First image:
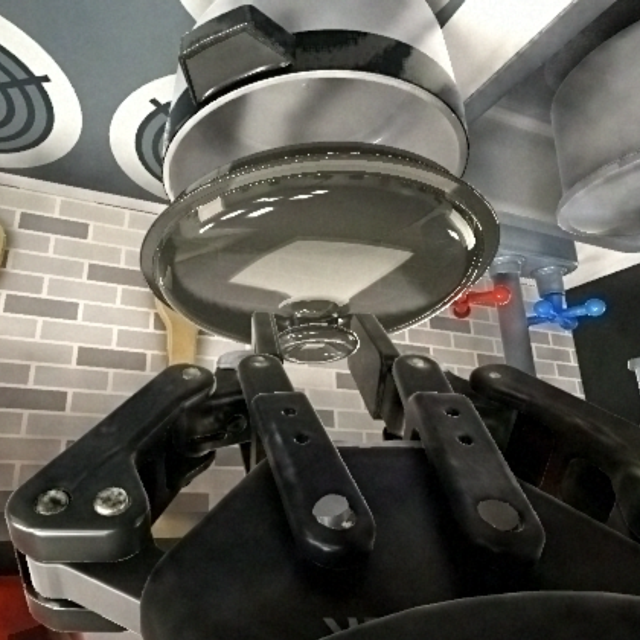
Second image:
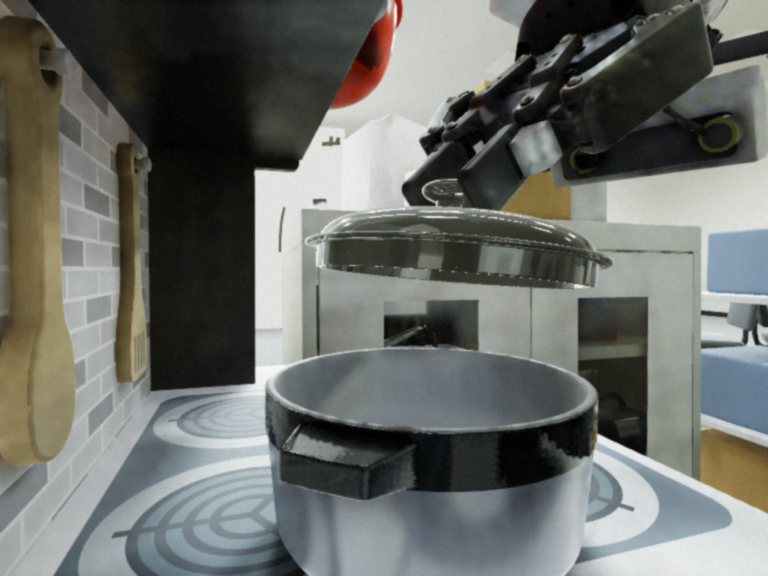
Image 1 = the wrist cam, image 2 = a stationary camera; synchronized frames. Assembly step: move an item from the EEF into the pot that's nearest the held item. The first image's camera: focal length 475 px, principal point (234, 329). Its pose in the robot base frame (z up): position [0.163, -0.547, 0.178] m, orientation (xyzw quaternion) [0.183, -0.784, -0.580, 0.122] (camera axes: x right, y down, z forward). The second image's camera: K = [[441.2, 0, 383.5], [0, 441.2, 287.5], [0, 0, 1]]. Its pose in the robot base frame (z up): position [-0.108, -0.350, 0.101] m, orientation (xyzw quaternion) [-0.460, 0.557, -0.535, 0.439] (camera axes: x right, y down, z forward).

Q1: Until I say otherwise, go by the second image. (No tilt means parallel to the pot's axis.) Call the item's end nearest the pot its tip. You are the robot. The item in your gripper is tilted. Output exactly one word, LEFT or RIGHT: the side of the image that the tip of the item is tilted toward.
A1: LEFT
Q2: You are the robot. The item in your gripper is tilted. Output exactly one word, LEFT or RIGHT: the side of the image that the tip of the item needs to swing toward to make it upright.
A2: RIGHT
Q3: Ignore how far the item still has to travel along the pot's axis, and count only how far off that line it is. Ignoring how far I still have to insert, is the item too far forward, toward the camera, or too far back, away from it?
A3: It's too far back.
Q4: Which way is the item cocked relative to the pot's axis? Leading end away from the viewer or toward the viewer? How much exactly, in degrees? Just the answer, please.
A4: 3° toward
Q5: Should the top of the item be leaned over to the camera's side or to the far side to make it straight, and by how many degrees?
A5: To the camera's side, 3 degrees.
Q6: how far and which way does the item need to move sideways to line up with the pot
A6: 9.4 mm left
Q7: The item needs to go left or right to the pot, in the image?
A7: Left
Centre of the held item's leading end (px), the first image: (309, 253)
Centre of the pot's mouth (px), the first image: (308, 188)
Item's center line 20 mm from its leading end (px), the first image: (312, 301)
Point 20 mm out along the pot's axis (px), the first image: (309, 230)
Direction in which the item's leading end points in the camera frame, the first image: [0.01, -0.92, 0.39]
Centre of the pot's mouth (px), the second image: (425, 374)
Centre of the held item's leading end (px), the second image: (449, 278)
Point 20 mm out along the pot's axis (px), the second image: (426, 325)
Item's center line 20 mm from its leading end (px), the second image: (453, 231)
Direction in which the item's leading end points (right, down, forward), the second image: [-0.09, 1.00, 0.00]
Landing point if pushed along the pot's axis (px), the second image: (448, 368)
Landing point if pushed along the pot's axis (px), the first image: (306, 165)
